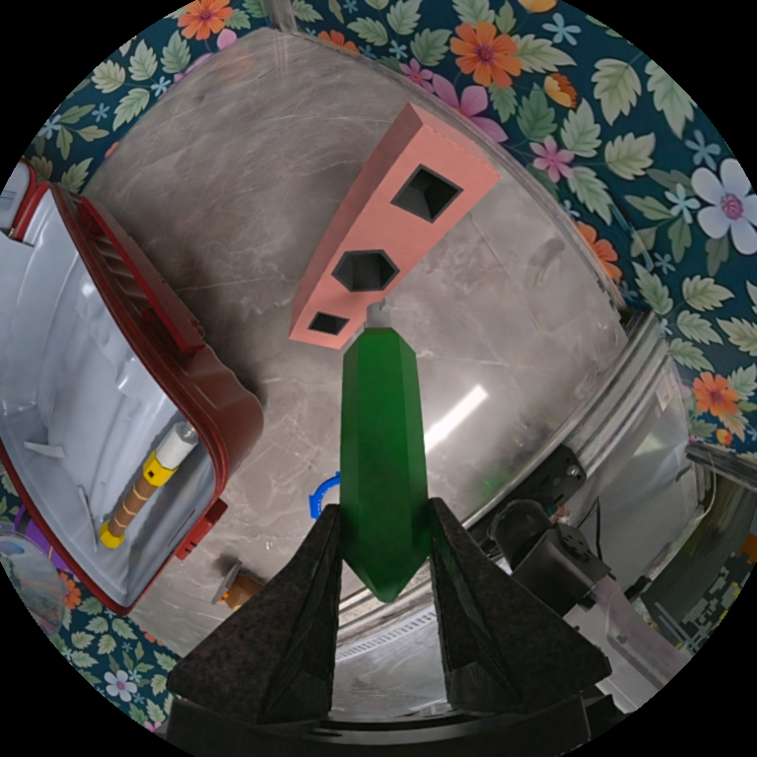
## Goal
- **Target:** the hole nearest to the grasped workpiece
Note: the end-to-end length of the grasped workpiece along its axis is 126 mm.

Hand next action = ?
Tilt the grasped workpiece's tail end 6° farther from the camera, pivoting on its leading end. Shift the grasped workpiece 5.6 mm left and 2.0 mm closer to the camera. Then slide it straight in.

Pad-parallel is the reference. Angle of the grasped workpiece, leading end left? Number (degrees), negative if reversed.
0
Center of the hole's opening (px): x=365, y=272
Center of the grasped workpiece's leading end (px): x=378, y=309
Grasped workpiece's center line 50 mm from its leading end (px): x=381, y=403
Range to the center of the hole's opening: 15.8 cm
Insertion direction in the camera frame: [-0.05, -0.92, 0.39]

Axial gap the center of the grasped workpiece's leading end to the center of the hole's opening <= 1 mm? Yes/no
No
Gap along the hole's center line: 24.3 mm
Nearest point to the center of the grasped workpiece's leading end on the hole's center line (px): x=366, y=307
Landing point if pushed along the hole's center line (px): x=376, y=274
